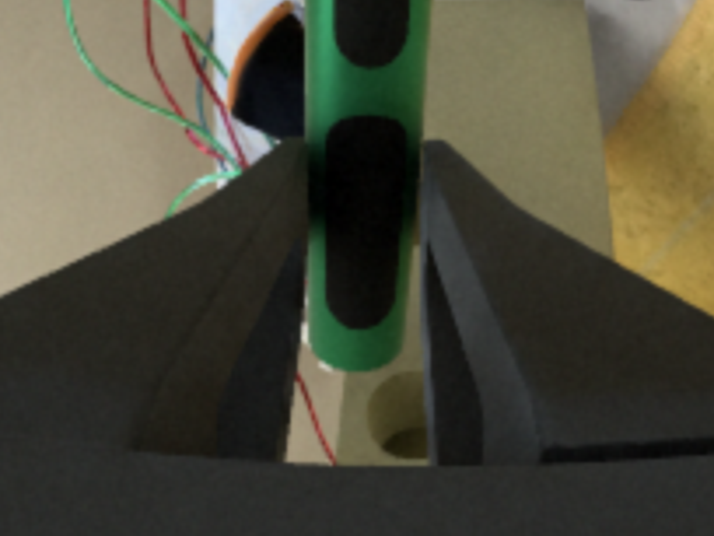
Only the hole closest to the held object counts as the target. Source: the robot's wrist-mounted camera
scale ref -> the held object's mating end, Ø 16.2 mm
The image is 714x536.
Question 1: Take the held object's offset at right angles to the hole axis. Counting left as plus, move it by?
-8.5 mm
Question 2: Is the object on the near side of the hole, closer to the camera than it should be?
No
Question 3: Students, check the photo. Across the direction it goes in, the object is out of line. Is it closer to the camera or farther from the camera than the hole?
Farther
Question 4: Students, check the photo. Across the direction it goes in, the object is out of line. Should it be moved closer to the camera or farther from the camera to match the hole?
Closer
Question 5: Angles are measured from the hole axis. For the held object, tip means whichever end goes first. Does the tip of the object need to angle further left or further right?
Further right
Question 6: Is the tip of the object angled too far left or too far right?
Too far left
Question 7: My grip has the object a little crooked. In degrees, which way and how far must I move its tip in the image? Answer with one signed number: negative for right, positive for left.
-7°
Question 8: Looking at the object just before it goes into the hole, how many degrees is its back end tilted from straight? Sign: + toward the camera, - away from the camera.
-14°
